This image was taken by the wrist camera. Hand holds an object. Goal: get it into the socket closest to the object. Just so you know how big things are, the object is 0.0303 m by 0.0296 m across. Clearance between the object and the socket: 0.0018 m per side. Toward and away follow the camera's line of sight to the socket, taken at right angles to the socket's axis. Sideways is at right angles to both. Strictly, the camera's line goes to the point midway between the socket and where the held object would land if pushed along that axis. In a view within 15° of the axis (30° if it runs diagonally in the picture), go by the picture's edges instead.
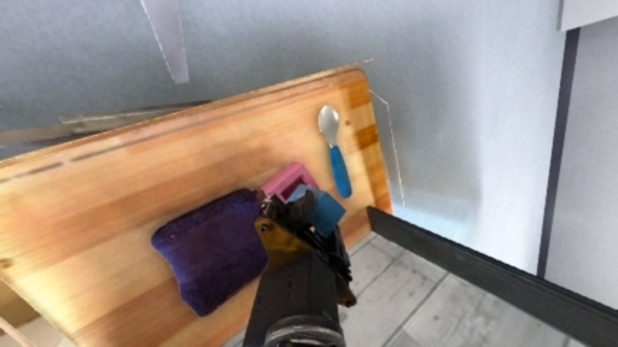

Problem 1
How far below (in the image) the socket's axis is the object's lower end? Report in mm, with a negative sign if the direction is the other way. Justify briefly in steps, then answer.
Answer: Leading end at [301, 201], socket at [299, 193]
Gap along the axis ≈ 4.7 mm
Pushed straight in, it lands at [299, 200]
Its miss has a component of 5.2 px toward the bottom of the picture
Scale that way ≈ 0.87 px/mm
Offset = 5.2 / 0.87 = 6.0 mm
Final answer: +6.0

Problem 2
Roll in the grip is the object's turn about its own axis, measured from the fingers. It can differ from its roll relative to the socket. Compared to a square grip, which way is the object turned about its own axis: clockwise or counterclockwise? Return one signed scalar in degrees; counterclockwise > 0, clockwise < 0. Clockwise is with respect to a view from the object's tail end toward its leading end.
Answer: +6

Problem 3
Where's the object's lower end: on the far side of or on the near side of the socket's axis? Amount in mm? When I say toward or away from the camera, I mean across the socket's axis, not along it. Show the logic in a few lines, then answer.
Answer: Leading end at [301, 201], socket at [299, 193]
Gap along the axis ≈ 4.7 mm
Pushed straight in, it lands at [299, 200]
Its miss has a component of 3.5 px to the far side
Scale that way ≈ 0.74 px/mm
Offset = 3.5 / 0.74 = 4.7 mm
Final answer: 4.7 mm to the far side

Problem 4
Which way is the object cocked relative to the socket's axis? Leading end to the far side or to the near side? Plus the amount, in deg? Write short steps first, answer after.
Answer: Leading end at [301, 201]
50 mm back along its center line: [321, 212]
If it were straight, that would be at [325, 216]
The difference has a component of 5.4 px to the near side
At about 0.86 px/mm, that's 5.4 / 0.86 = 6.3 mm
Its tail end leans asin(6.3 / 50) = 7° that way, so its leading end points to the far side
Final answer: 7 degrees to the far side

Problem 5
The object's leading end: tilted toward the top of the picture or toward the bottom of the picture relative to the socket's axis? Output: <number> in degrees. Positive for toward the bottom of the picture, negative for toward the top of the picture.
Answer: +1

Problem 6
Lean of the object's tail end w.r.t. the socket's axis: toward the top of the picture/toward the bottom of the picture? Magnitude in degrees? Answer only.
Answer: 1 degree up

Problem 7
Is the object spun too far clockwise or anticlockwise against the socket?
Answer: anticlockwise

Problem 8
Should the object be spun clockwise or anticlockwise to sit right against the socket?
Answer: clockwise
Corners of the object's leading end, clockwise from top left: [300, 183], [317, 198], [302, 219], [283, 204]
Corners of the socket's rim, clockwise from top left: [279, 193], [302, 173], [316, 194], [295, 213]
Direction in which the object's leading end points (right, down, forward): [-0.40, -0.07, 0.91]
